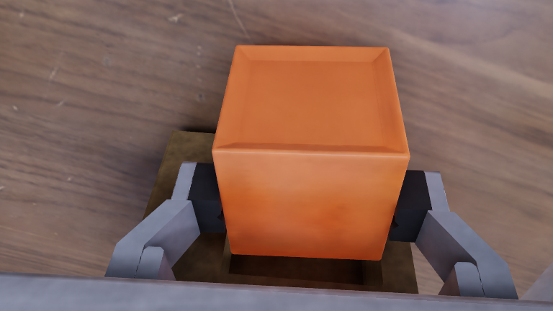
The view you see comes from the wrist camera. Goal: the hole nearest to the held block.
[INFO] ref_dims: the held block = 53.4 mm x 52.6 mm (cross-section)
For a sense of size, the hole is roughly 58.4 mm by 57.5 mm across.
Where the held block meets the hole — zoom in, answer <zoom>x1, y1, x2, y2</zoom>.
<zoom>170, 1, 480, 311</zoom>
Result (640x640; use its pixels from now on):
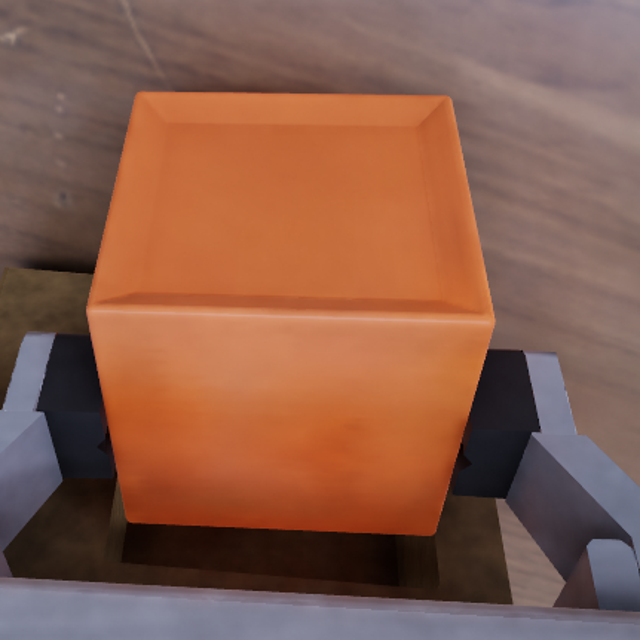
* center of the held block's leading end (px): (281, 410)
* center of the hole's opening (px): (275, 439)
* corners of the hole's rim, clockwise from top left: (144, 319), (413, 342), (440, 590), (103, 561)
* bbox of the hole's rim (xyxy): [103, 319, 440, 590]
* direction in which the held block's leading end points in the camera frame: [0.03, 0.69, 0.73]
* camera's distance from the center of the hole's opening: 17.8 cm
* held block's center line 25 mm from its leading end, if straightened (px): (296, 322)
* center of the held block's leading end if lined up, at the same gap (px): (278, 423)
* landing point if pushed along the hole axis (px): (278, 427)
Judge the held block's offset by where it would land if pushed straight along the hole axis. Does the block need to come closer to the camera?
Yes.
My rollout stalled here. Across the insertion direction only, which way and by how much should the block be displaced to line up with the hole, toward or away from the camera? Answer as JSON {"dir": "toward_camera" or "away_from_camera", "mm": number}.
{"dir": "toward_camera", "mm": 3}
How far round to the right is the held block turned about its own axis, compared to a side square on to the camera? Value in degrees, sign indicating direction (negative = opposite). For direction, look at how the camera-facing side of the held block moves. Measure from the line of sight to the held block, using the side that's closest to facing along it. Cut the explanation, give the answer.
1
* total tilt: 5°
